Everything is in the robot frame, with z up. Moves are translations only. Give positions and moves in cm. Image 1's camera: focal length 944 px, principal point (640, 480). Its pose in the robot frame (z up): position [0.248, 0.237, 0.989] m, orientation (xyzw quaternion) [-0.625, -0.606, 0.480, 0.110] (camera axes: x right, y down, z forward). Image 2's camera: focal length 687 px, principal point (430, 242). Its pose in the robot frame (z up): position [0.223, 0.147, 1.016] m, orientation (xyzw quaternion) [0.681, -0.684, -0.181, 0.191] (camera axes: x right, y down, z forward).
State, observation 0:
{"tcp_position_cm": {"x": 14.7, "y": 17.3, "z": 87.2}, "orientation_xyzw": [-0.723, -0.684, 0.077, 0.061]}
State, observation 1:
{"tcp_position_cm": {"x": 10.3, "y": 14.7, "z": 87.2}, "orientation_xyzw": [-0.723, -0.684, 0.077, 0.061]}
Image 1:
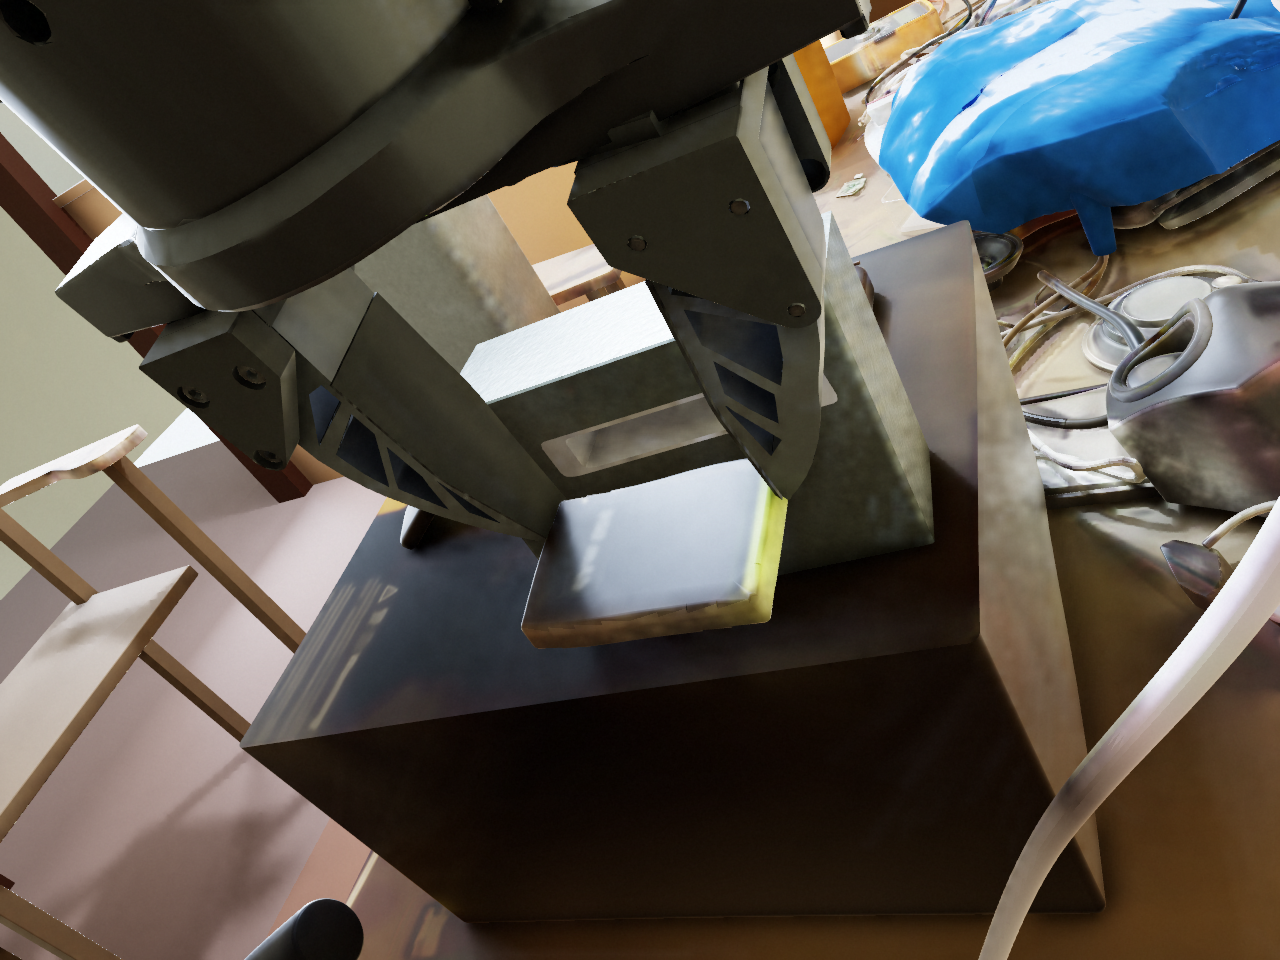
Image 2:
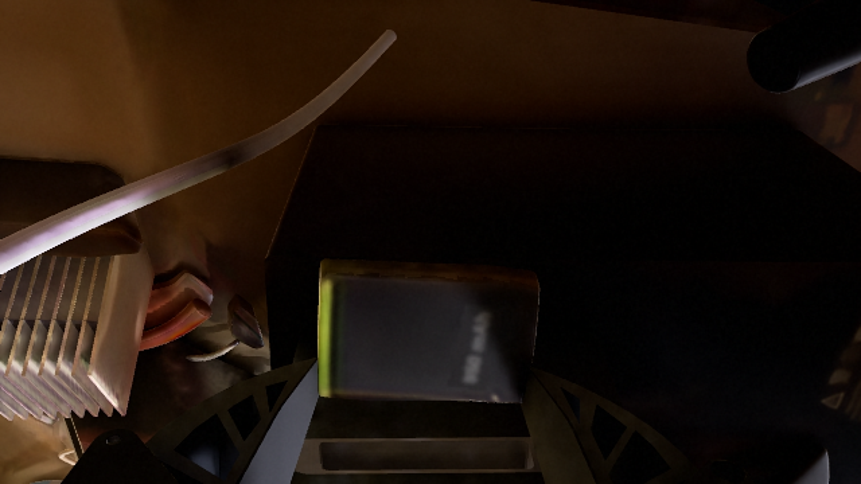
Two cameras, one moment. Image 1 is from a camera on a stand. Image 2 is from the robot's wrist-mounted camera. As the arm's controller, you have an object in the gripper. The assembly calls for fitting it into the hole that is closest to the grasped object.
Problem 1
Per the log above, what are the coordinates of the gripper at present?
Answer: {"x": 10.3, "y": 14.7, "z": 87.2}
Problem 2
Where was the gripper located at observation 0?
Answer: {"x": 14.7, "y": 17.3, "z": 87.2}
